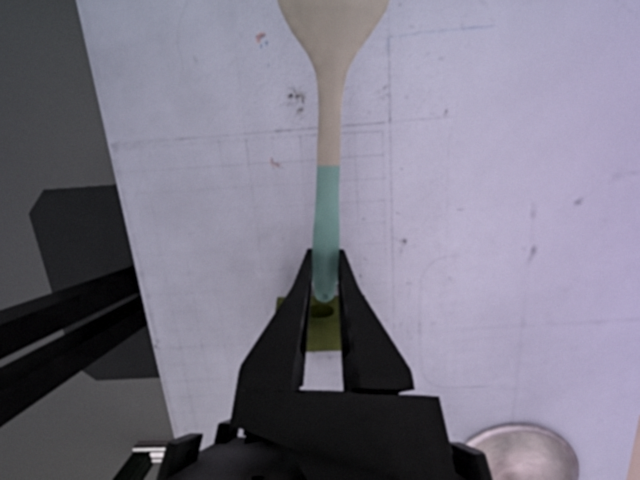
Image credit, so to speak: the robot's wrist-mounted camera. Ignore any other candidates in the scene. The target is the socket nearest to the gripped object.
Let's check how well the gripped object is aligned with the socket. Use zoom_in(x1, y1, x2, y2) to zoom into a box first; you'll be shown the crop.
zoom_in(280, 220, 410, 350)
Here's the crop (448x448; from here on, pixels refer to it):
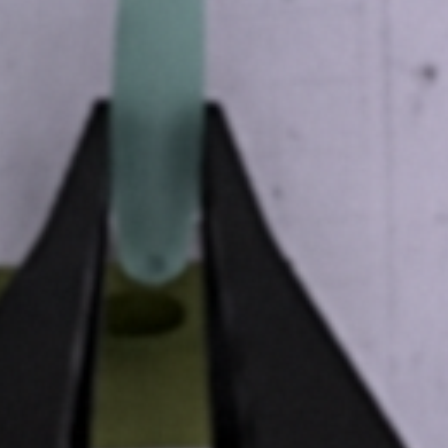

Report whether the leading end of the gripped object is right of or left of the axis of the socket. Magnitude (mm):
Right, 3.3 mm

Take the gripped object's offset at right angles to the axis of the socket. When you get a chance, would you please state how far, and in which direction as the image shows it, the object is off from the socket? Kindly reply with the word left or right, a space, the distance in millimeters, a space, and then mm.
right 3.3 mm

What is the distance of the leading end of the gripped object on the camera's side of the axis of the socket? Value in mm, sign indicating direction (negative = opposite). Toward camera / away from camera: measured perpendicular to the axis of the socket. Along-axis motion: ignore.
-4.5

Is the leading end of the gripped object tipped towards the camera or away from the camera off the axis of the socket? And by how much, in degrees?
Away, 1.4 deg
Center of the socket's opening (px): [137, 313]
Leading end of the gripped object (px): [152, 278]
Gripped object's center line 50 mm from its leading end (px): [158, 112]
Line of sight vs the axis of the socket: 35.5 deg
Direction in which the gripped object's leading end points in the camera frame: [-0.01, 0.79, 0.61]
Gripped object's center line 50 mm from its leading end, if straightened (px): [159, 108]
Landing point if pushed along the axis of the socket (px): [152, 297]
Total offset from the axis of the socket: 5.6 mm
